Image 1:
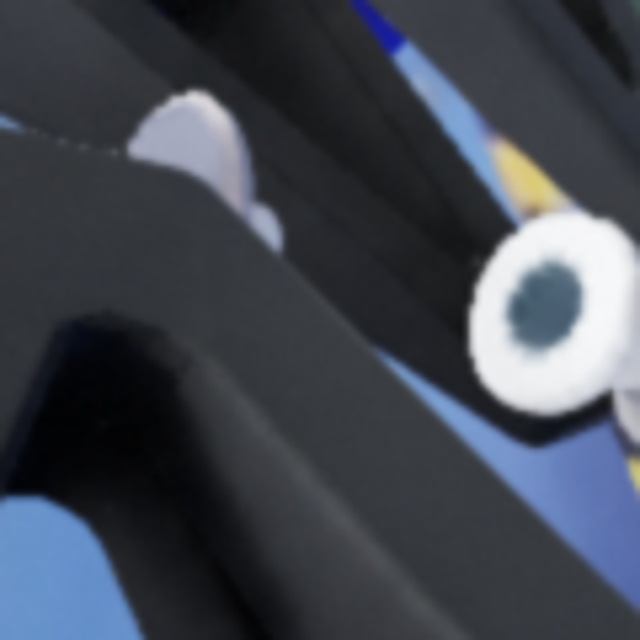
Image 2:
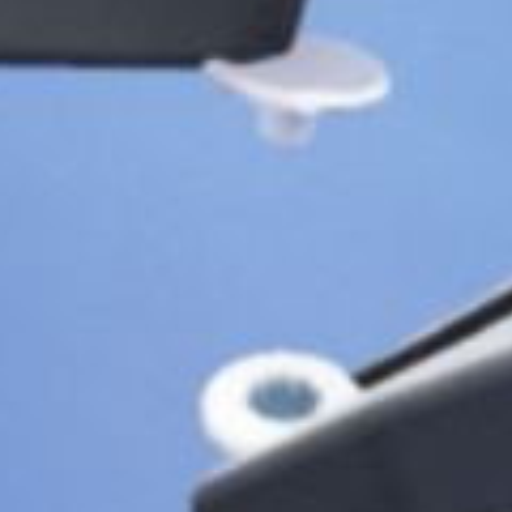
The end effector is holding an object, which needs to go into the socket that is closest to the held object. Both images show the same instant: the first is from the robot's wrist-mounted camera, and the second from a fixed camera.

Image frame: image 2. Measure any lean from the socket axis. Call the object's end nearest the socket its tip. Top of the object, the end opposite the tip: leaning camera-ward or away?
Away
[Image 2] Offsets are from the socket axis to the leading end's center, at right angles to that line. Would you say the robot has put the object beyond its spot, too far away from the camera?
Yes
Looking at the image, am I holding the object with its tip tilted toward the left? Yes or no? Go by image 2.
Yes
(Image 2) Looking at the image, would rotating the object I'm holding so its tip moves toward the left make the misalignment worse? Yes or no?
Yes
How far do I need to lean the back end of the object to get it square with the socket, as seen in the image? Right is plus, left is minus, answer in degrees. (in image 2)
-9°
